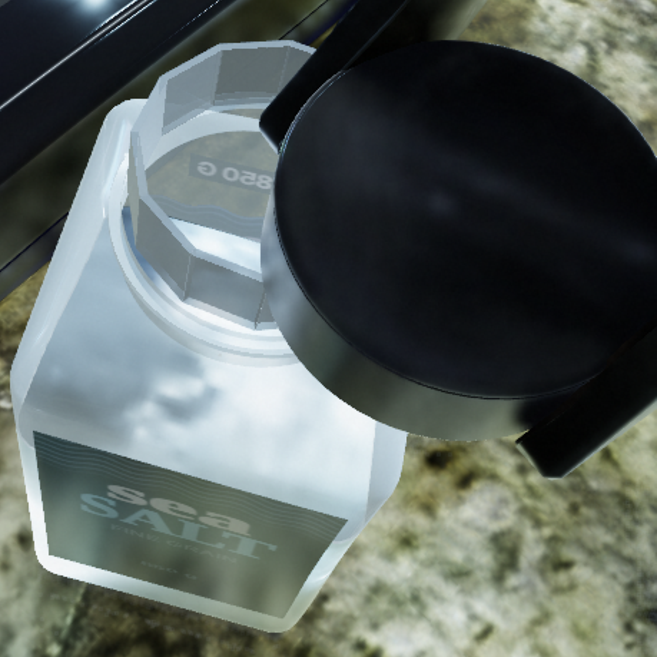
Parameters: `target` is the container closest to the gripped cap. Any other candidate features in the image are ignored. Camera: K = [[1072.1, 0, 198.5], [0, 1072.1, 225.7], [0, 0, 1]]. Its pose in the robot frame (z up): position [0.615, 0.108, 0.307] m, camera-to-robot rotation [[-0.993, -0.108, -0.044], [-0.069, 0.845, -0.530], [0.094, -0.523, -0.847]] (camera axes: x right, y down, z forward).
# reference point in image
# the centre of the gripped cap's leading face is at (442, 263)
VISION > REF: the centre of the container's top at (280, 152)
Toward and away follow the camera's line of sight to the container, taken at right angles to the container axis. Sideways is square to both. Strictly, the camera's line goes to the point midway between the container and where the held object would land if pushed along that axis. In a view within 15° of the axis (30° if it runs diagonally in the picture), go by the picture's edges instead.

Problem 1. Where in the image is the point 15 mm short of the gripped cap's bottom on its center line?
(469, 214)
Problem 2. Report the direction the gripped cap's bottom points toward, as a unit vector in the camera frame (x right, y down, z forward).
[-0.04, 0.48, 0.88]
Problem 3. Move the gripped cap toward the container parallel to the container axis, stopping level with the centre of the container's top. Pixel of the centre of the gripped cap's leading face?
(432, 280)
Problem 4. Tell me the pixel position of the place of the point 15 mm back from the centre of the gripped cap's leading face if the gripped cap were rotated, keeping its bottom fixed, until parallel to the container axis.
(473, 210)
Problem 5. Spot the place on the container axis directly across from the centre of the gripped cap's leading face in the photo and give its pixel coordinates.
(286, 133)
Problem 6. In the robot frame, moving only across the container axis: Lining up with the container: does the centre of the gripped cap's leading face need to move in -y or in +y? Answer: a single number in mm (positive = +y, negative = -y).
-21.1
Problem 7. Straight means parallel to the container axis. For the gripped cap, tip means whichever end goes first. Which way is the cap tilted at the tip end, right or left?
Right
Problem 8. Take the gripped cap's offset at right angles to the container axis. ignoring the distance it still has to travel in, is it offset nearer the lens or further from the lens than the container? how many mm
nearer the lens, 12.1 mm
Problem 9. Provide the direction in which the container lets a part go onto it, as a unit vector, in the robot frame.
[0.00, 0.00, -1.00]
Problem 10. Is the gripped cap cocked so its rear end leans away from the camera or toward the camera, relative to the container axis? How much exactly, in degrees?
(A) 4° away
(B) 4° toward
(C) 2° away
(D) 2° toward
B
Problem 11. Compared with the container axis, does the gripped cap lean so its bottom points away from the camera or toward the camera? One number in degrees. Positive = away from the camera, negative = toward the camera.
4
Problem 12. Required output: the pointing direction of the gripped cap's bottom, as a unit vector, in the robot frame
[-0.05, -0.05, -1.00]
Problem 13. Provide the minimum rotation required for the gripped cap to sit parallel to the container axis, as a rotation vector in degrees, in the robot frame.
[3, -3, 0]
